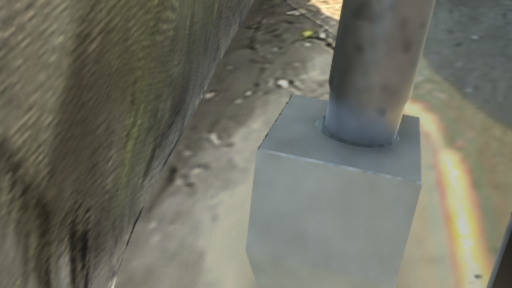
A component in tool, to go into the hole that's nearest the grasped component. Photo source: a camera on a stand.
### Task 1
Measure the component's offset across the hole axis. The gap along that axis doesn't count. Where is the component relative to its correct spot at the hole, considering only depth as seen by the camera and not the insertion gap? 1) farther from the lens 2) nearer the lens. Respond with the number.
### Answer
2
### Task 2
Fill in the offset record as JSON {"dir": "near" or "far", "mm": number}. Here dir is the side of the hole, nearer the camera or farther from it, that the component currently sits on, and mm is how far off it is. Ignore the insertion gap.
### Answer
{"dir": "near", "mm": 1.8}
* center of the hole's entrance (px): [357, 129]
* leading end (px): [360, 128]
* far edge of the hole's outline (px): [360, 114]
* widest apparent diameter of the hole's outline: 84 px
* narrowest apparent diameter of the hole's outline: 32 px
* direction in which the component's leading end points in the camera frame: [-0.11, 0.89, 0.45]
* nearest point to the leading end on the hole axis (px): [357, 125]
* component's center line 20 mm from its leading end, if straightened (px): [371, 72]
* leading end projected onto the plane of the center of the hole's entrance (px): [359, 131]
